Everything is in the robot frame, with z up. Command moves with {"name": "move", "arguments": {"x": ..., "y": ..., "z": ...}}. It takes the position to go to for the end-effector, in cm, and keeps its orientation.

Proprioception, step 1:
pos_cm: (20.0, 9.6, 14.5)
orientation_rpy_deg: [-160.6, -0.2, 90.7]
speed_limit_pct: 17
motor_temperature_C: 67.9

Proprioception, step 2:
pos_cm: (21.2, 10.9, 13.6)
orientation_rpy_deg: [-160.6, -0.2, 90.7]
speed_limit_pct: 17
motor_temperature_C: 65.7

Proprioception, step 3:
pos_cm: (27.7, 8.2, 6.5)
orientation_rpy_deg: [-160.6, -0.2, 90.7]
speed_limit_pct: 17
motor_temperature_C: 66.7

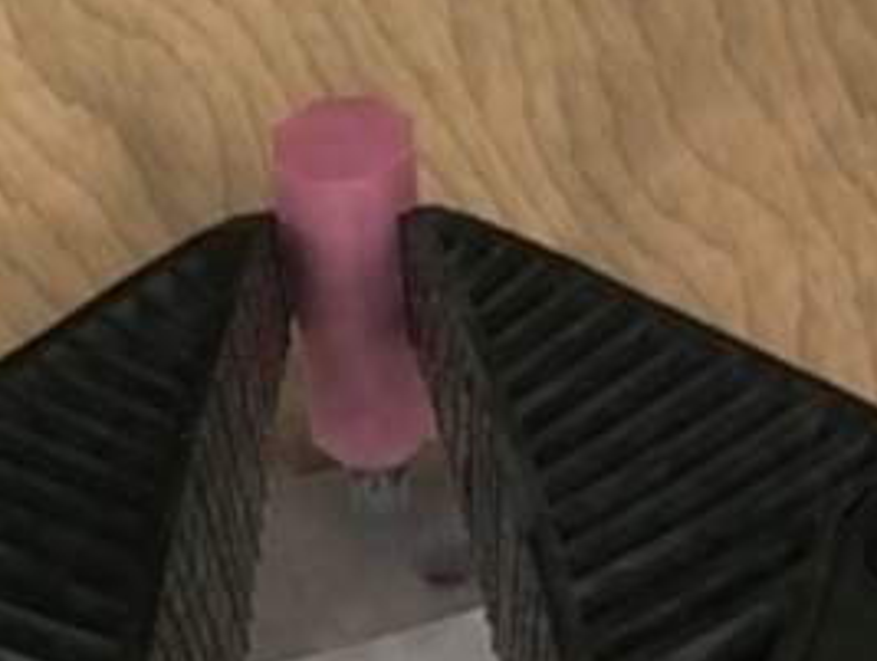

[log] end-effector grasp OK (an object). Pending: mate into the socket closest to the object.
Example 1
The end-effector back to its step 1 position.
{"name": "move", "arguments": {"x": 20.0, "y": 9.6, "z": 14.5}}
